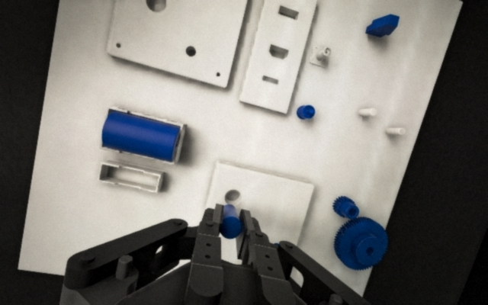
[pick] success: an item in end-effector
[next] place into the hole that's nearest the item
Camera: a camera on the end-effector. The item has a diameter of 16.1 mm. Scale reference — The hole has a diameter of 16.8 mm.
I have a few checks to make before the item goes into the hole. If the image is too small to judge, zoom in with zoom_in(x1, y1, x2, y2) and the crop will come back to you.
zoom_in(190, 180, 290, 280)
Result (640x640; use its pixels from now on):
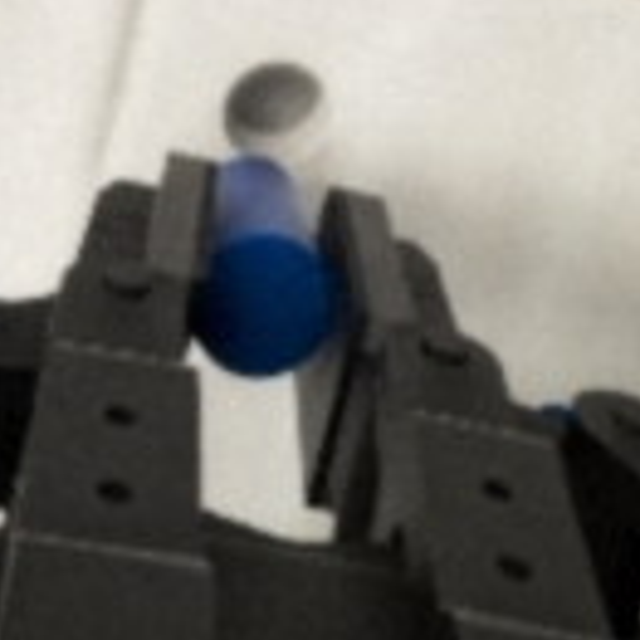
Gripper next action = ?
Tilt the item's tail end 11.3° farther from the camera, pivoting on its leading end. Shift the item 7 mm right and 9 mm closer to the camera. Then push it straight in.
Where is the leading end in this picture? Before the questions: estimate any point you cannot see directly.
(248, 210)
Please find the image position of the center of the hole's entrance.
(277, 114)
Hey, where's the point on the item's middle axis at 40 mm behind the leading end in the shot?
(258, 284)
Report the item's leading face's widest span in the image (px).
111 px
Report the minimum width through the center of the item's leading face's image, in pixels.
107 px
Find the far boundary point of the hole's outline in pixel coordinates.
(285, 165)
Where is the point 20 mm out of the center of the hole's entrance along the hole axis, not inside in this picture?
(287, 162)
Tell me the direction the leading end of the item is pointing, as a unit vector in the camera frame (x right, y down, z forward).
[-0.10, 0.06, 0.99]
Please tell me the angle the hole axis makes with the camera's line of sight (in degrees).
20.2°
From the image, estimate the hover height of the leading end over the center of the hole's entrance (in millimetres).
14 mm
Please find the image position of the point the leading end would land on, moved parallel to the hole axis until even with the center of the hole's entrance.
(243, 174)
